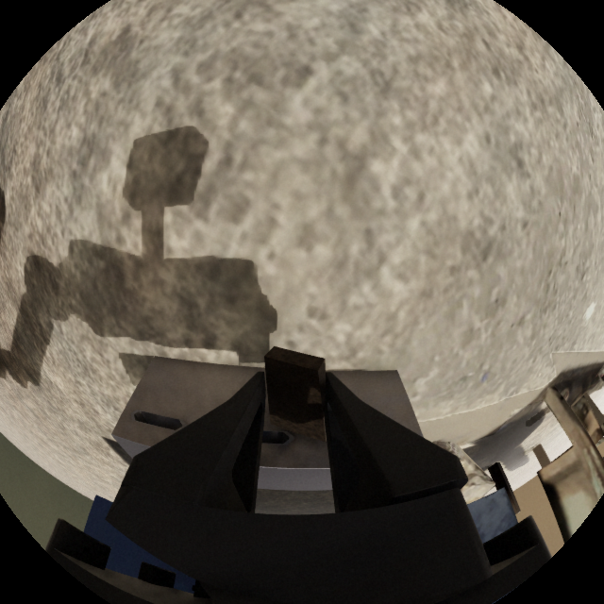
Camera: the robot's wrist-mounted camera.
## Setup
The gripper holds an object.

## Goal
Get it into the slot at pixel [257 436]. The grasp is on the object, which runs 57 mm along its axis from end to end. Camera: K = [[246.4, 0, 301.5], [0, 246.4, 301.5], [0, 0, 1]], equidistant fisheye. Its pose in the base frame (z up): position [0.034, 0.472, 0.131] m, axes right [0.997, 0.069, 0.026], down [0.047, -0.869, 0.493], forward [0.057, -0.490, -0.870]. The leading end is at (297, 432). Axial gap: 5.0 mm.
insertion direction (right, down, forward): [-0.07, 0.87, 0.49]
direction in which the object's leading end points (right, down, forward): [0.00, 0.90, 0.44]
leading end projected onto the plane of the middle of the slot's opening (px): (297, 436)
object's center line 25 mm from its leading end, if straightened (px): (300, 408)

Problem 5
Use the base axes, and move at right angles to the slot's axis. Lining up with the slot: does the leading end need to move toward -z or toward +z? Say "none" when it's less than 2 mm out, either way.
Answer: none

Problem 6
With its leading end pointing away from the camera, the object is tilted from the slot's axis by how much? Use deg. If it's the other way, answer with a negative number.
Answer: -4

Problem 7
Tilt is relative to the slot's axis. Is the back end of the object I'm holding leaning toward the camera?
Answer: No.

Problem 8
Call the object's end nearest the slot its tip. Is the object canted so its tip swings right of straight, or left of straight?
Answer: Right

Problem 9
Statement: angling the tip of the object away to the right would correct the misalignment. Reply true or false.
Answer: false

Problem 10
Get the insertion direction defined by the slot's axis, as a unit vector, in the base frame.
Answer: [0.00, -1.00, 0.00]

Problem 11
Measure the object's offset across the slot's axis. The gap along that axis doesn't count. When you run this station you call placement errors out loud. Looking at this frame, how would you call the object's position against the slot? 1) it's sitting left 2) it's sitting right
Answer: 2

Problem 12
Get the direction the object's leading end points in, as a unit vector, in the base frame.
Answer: [0.07, -1.00, 0.06]

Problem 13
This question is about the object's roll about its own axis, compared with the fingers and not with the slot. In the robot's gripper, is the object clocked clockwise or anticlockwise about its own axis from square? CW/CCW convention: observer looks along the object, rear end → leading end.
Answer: clockwise
